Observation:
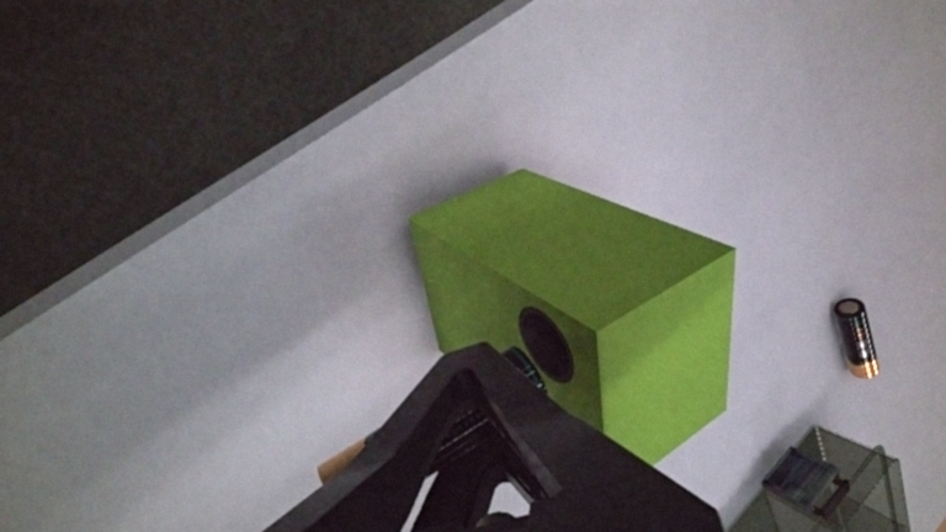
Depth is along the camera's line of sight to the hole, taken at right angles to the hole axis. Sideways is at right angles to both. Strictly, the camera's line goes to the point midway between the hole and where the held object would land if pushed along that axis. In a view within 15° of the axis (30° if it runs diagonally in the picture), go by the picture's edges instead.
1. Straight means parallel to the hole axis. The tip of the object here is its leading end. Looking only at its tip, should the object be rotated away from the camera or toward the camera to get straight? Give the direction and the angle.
Away from the camera, 11°
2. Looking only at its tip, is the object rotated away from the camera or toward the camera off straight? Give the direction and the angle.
Toward the camera, 11°
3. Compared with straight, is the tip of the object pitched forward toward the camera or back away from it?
The tip is pitched forward toward the camera.
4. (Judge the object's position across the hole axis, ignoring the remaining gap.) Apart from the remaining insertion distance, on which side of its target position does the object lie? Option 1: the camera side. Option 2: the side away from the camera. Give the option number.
2
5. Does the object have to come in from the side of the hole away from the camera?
Yes
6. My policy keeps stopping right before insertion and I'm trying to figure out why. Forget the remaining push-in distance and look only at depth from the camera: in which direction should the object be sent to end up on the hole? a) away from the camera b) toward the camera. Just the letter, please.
b
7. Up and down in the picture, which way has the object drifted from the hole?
Down
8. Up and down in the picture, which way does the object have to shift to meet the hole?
Up
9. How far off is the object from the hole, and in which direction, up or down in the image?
3.4 mm down
